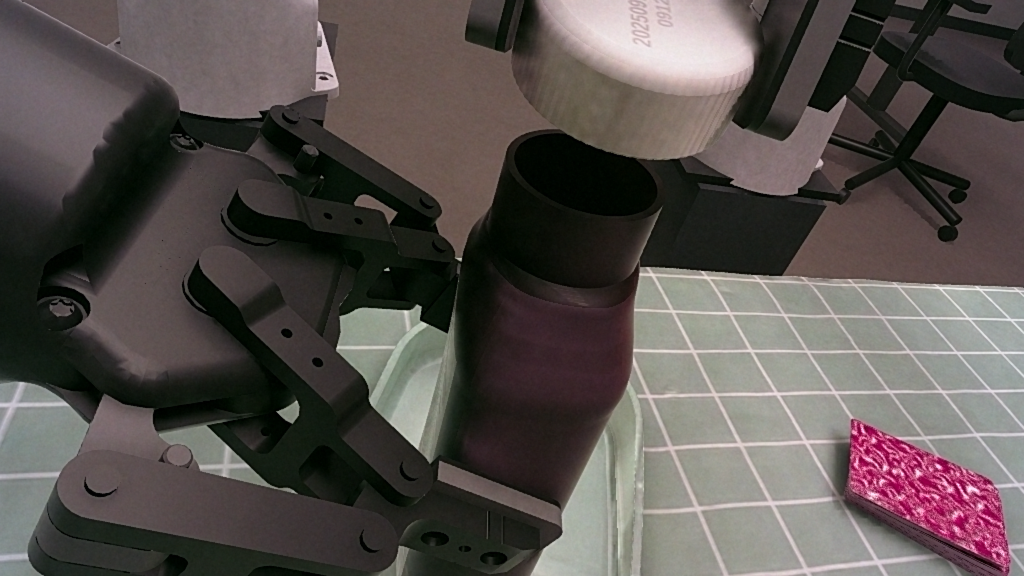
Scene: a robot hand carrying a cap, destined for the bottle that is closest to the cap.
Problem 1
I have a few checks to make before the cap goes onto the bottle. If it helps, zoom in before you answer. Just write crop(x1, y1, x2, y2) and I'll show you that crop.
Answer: crop(390, 0, 790, 400)
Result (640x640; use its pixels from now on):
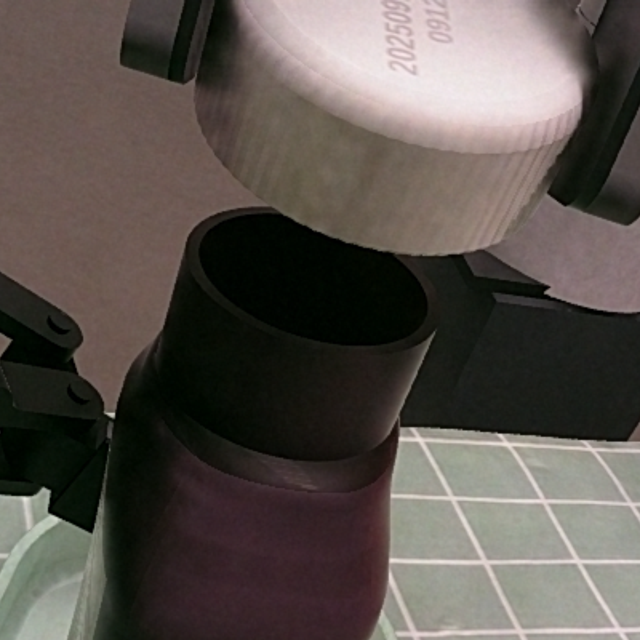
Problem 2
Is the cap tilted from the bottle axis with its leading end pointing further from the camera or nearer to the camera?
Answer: Further
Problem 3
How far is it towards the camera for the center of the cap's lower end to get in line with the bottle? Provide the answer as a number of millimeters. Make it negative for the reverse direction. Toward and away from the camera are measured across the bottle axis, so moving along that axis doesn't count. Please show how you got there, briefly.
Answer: Leading end at (370, 131), bottle at (314, 273)
Gap along the axis ≈ 22.3 mm
Pushed straight on, it lands at (312, 293)
Its miss has a component of 19.6 px nearer to the camera
Scale that way ≈ 3.81 px/mm
Offset = 19.6 / 3.81 = 5.1 mm
Final answer: -5.1
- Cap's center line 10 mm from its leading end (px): (400, 54)
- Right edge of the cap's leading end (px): (542, 193)
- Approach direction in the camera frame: [-0.23, 0.74, 0.64]
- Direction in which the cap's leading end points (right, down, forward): [-0.20, 0.59, 0.78]
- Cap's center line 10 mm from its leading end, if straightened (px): (400, 46)
